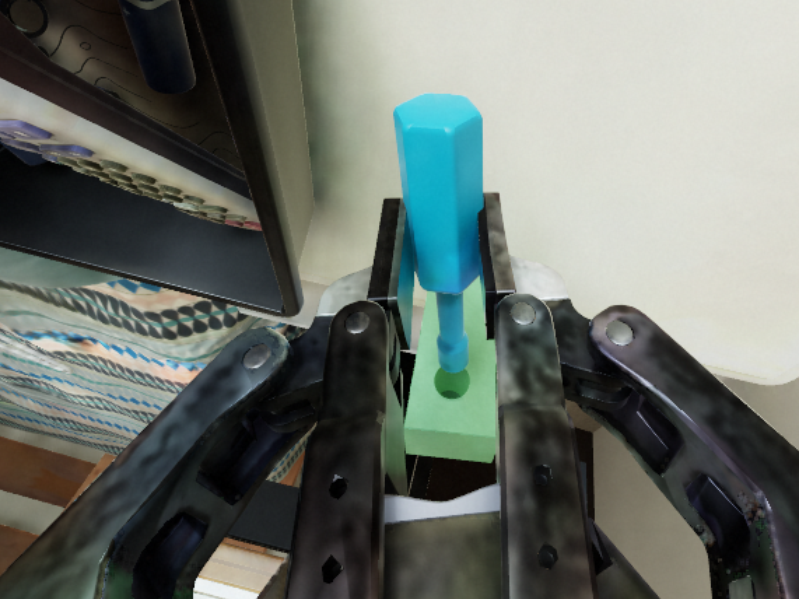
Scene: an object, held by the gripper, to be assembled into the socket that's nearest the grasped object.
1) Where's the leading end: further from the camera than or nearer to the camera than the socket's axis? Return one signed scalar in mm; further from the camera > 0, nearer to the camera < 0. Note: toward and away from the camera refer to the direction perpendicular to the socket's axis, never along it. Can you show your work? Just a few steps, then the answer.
Leading end at (453, 359), socket at (452, 380)
Gap along the axis ≈ 16.4 mm
Pushed straight in, it lands at (451, 376)
Its miss has a component of 3.9 px further from the camera
Scale that way ≈ 2.4 px/mm
Offset = 3.9 / 2.4 = 1.6 mm
Final answer: 1.6

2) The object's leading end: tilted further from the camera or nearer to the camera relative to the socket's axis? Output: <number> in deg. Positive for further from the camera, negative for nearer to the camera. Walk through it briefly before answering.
If it were straight, the object would be seen about 25° from end-on
It's seen about 31° from end-on
Its tail end leans 31 - 25 = 6° further from the camera, so its leading end points nearer to the camera
Final answer: -6

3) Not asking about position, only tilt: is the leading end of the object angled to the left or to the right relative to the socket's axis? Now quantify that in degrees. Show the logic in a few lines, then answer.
Leading end at (453, 359)
50 mm back along its center line: (449, 273)
If it were straight, that would be at (462, 287)
The difference has a component of 14.8 px to the left
At about 3.14 px/mm, that's 14.8 / 3.14 = 4.7 mm
Its tail end leans asin(4.7 / 50) = 5° that way, so its leading end points to the right
Final answer: right, 5°

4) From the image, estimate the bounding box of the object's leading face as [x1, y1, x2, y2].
[438, 345, 469, 373]

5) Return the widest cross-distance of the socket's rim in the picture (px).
37 px

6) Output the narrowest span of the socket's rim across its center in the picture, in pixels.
36 px

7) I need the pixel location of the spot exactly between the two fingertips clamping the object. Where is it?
(445, 218)

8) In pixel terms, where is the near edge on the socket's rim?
(449, 399)

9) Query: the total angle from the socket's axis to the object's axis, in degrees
8°
